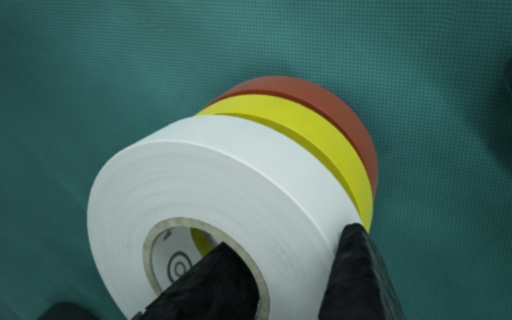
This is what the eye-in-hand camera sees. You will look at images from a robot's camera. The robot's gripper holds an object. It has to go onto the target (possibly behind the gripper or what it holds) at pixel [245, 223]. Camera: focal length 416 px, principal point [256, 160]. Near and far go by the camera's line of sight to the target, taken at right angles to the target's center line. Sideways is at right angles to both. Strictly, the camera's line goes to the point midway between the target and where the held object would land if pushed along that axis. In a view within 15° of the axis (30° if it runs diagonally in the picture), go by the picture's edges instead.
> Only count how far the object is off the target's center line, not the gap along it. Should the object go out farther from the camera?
Yes
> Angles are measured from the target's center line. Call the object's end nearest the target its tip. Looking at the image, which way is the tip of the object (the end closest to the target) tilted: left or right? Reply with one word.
right
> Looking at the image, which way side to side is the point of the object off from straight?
Right
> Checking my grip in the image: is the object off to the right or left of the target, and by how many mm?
Right, 1.0 mm
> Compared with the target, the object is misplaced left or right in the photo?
Right
